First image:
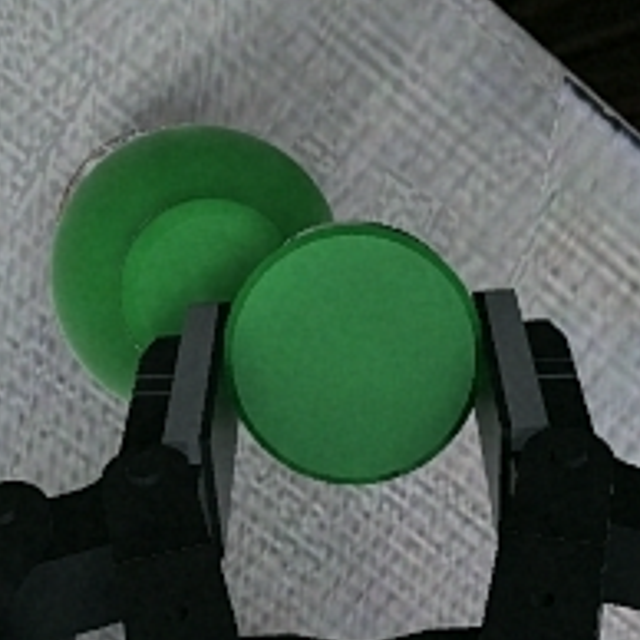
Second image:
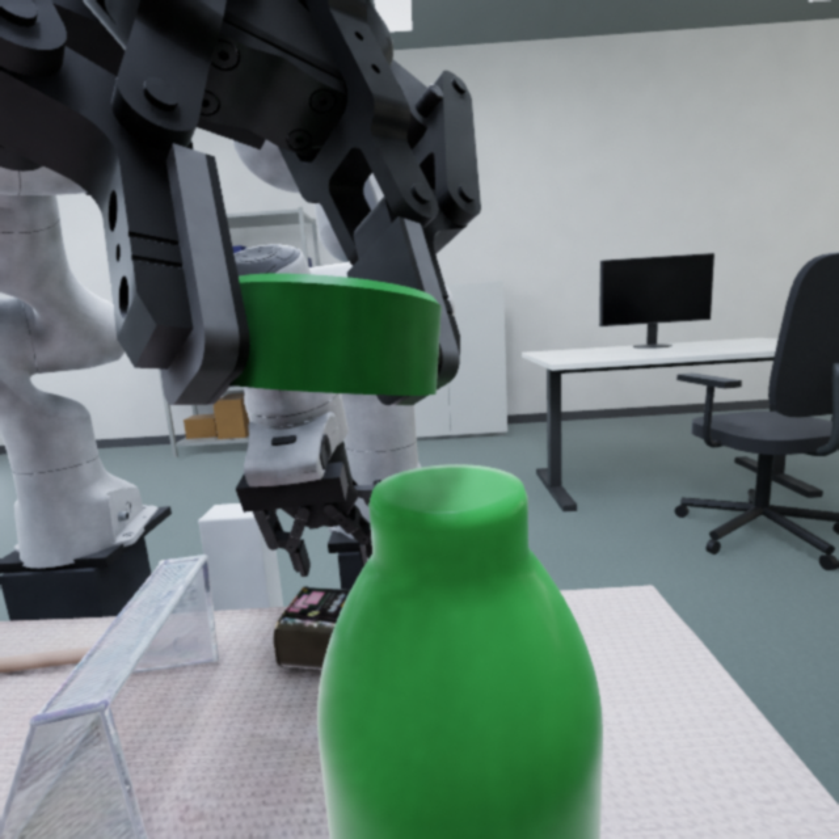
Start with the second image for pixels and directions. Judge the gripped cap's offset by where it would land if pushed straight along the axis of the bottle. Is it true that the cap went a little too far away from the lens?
No
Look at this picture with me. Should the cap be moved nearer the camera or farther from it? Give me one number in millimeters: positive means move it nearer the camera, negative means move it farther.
-7 mm
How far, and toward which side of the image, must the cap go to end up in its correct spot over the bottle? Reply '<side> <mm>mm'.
right 22mm
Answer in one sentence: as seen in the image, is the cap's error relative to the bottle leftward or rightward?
Its error is leftward.
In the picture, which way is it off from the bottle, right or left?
left
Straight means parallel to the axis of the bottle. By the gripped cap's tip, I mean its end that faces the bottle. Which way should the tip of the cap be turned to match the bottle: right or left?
Right
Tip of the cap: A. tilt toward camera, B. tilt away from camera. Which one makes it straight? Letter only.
B
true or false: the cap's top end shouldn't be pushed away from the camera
true
